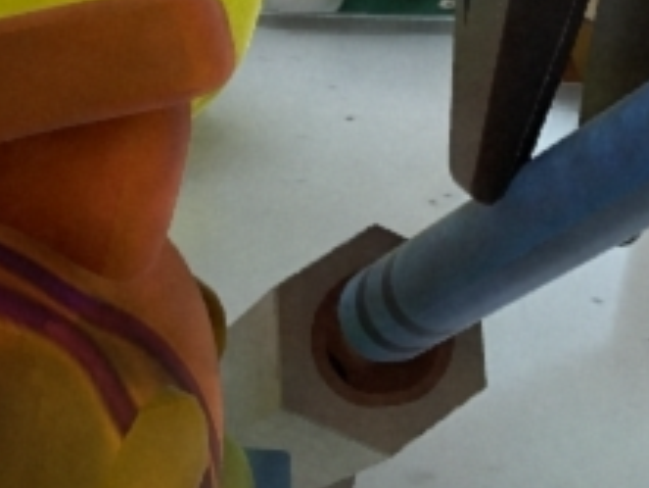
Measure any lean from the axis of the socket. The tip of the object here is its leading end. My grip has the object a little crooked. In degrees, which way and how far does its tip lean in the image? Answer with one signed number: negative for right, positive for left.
7°
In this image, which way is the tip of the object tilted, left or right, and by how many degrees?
Left, 7 degrees
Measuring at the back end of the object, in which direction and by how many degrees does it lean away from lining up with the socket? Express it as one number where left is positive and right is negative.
-7°
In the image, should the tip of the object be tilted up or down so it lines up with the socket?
up
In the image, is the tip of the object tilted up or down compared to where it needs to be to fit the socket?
down
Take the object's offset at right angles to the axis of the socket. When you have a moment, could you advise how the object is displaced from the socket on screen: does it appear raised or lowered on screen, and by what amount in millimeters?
Raised, 1.3 mm
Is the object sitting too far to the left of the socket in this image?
Yes
